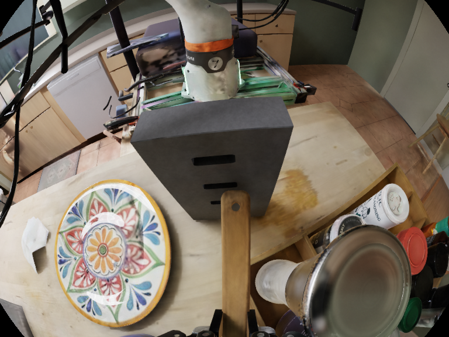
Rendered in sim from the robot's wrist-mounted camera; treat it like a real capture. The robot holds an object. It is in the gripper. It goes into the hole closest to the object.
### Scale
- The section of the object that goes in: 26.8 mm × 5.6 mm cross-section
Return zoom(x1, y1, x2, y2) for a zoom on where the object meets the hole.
zoom(150, 170, 310, 330)
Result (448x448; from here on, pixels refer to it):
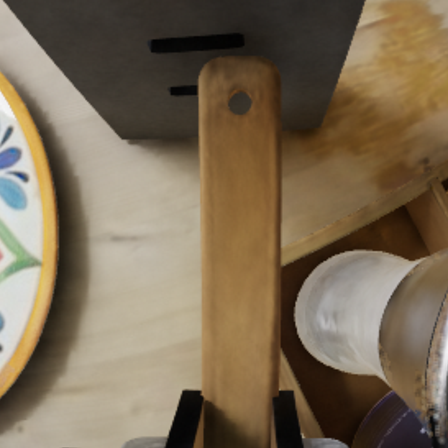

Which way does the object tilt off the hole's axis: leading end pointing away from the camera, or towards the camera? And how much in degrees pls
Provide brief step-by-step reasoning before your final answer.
If it were straight, the object would be seen about 65° from end-on
It's seen about 73° from end-on
Its back end leans 73 - 65 = 8° away from the camera, so its leading end points towards the camera
Final answer: 8 degrees towards

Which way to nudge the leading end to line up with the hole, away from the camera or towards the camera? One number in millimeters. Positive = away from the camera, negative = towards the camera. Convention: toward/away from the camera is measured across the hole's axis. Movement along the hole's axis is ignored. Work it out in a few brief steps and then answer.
Leading end at (239,58), hole at (196,43)
Gap along the axis ≈ 6.4 mm
Pushed straight in, it lands at (238,41)
Its miss has a component of 0.7 px towards the camera
Scale that way ≈ 1.33 px/mm
Offset = 0.7 / 1.33 = 0.5 mm
Final answer: 0.5
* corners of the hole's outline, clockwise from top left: (145,39), (243,32), (244,47), (151,54)
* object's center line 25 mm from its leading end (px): (239,133)
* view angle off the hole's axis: 63 degrees
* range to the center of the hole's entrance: 17.1 cm
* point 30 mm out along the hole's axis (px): (198,129)
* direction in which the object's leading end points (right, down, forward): [0.01, -0.91, 0.41]
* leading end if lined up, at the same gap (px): (196,61)
